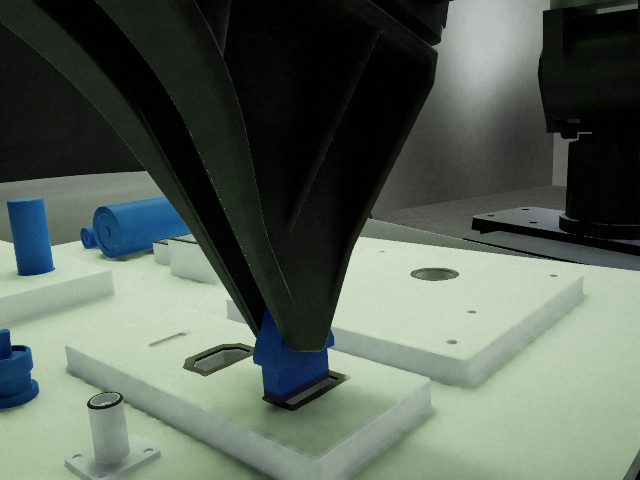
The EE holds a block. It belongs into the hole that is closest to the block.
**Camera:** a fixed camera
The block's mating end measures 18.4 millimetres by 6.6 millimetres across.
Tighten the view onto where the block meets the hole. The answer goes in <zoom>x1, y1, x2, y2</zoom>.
<zoom>210, 320, 370, 480</zoom>
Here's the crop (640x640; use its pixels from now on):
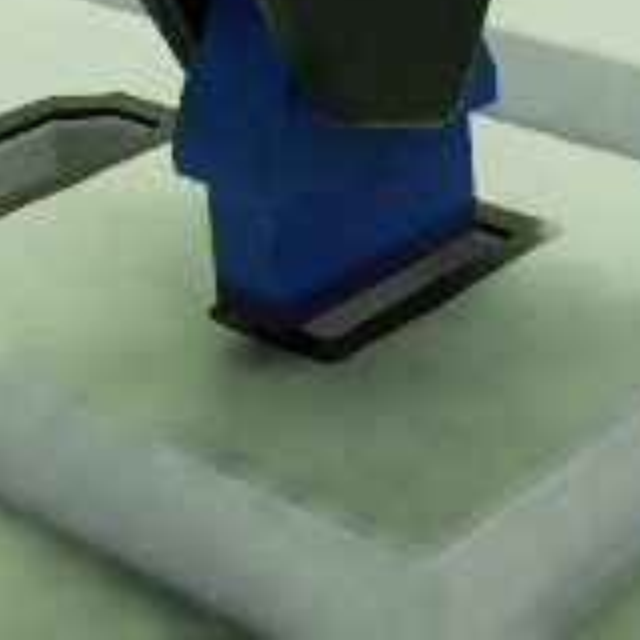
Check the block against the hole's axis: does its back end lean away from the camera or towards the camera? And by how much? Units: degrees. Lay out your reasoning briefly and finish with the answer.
If it were straight, the block would be seen about 64° from end-on
It's seen about 64° from end-on
Its back end leans 64 - 64 = 0°
So: 0°
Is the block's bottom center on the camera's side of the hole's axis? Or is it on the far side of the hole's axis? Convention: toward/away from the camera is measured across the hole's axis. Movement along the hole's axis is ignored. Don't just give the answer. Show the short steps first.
Bottom at (351, 266), hole at (388, 270)
Gap along the axis ≈ 2.1 mm
Pushed straight in, it lands at (352, 295)
Its miss has a component of 22.4 px towards the camera
Scale that way ≈ 6.75 px/mm
Offset = 22.4 / 6.75 = 3.3 mm
So: camera's side
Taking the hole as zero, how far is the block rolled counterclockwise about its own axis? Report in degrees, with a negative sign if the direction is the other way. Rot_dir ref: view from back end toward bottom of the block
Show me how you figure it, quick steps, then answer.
Across its bottom, its midline runs from (250, 320) to (444, 217)
Matched to the hole, that would run from (253, 321) to (440, 216)
So it's rolled about 2° clockwise
So: -2
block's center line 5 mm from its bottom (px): (345, 198)
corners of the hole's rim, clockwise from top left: (249, 309), (439, 206), (519, 232), (330, 341)
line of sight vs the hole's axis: 64°
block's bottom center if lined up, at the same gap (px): (386, 242)
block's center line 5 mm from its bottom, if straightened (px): (346, 198)
